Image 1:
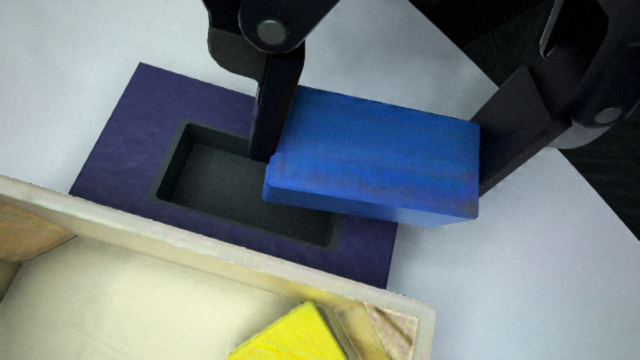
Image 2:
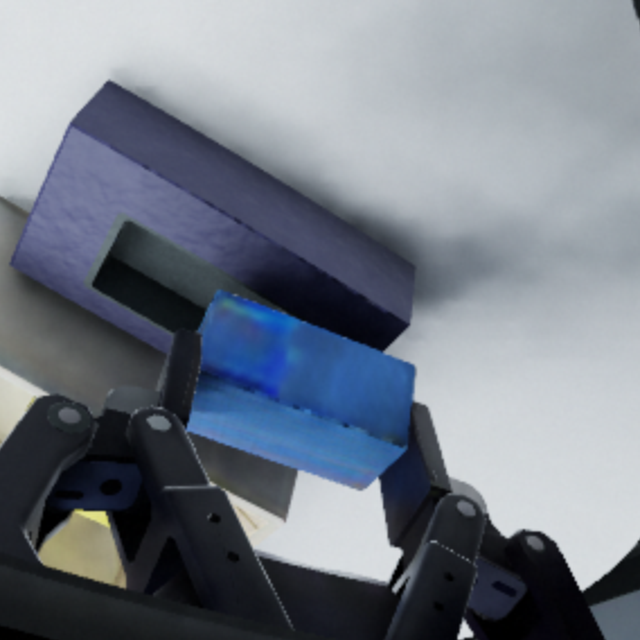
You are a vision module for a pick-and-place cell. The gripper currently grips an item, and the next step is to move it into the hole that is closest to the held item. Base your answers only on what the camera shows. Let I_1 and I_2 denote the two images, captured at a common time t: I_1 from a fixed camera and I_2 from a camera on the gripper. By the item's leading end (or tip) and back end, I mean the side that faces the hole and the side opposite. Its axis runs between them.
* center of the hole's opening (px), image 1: (255, 183)
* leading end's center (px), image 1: (354, 173)
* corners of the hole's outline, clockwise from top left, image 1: (187, 122), (348, 170), (328, 248), (153, 197)
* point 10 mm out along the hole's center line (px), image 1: (255, 172)
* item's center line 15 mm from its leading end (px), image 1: (368, 162)
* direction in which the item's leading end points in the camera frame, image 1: [-0.20, 0.20, 0.96]
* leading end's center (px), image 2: (302, 354)
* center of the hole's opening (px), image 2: (196, 305)
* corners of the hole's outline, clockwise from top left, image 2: (126, 218), (310, 325), (260, 382), (89, 285)
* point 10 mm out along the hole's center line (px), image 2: (187, 327)
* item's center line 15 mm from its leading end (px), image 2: (293, 398)
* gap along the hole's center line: 8.0 mm
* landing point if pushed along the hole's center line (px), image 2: (306, 336)
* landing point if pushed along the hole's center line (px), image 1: (349, 181)
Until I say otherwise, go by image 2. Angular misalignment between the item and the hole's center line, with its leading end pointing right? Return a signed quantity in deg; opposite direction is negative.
-3
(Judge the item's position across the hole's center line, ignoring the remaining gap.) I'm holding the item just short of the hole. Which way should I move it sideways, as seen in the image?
Left.
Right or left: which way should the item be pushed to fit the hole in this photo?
It should be pushed to the left.
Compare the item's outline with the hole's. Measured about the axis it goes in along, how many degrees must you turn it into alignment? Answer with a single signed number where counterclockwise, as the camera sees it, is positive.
-9 degrees
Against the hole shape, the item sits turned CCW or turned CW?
CCW
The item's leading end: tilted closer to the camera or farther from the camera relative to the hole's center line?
closer
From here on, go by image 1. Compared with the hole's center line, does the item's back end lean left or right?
right
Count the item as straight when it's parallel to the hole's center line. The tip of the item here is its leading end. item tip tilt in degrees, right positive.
-5
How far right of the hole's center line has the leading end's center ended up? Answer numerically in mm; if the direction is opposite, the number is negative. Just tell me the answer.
+31.2
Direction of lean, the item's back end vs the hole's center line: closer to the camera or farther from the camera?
closer
